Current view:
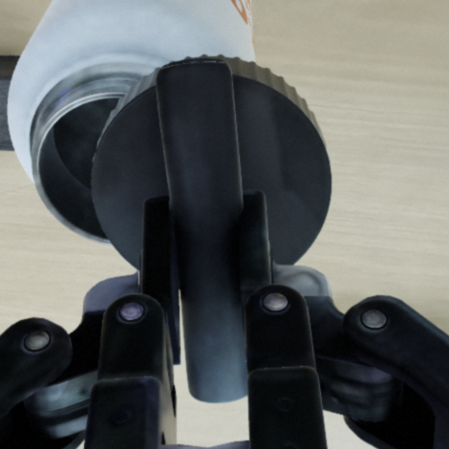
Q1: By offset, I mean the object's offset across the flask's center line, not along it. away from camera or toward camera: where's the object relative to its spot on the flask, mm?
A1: toward camera, 13.1 mm
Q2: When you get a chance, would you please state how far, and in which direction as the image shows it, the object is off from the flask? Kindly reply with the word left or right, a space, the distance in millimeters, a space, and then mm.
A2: right 27.7 mm
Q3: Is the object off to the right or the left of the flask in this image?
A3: The right
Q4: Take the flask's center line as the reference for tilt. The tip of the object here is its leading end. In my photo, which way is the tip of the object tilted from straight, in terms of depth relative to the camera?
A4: Away from the camera
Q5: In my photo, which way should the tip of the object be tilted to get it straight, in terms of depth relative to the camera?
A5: Toward the camera
